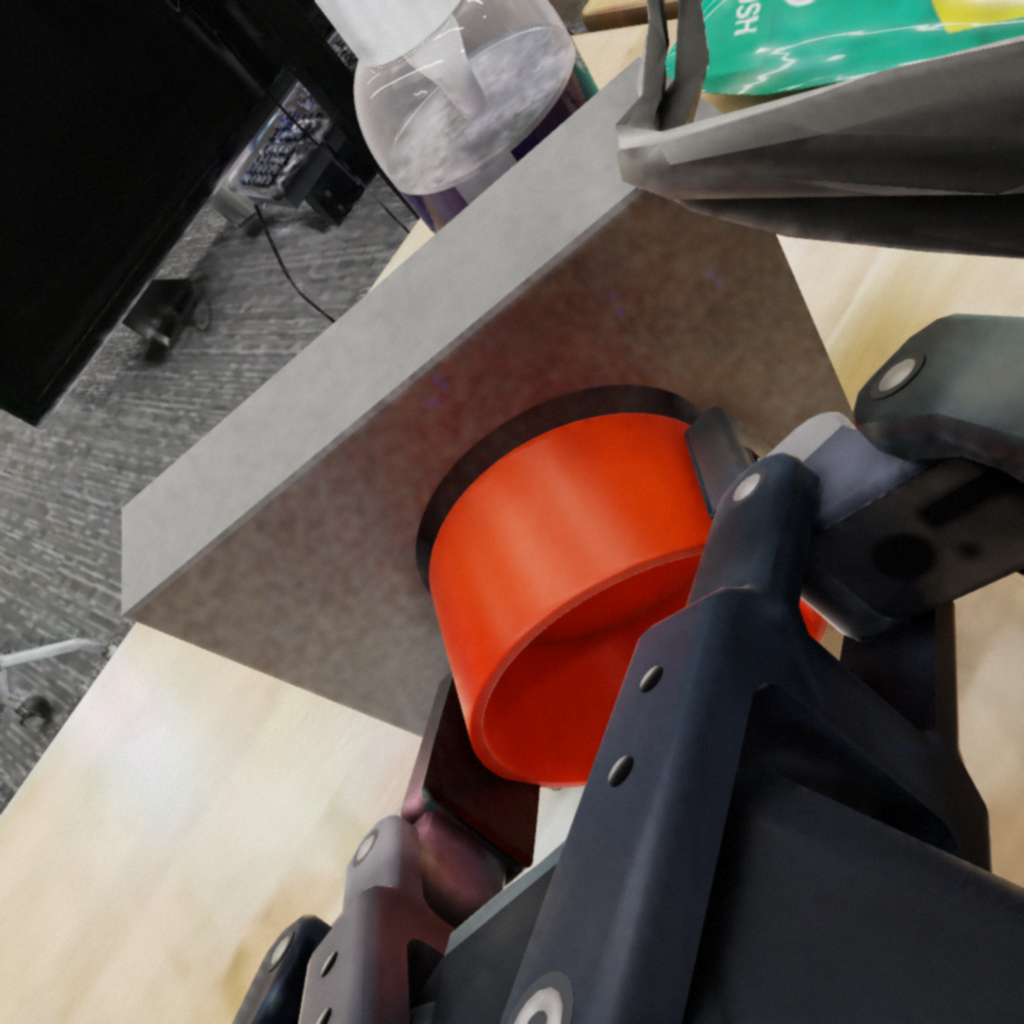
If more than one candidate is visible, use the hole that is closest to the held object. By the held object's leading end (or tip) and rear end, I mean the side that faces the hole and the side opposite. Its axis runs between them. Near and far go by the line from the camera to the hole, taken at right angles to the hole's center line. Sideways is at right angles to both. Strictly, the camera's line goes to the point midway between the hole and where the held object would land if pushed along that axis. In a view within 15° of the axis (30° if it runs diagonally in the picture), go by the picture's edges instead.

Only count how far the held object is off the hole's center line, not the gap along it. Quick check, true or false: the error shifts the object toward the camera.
False

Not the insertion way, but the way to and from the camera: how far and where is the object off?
0.9 mm too far from the camera
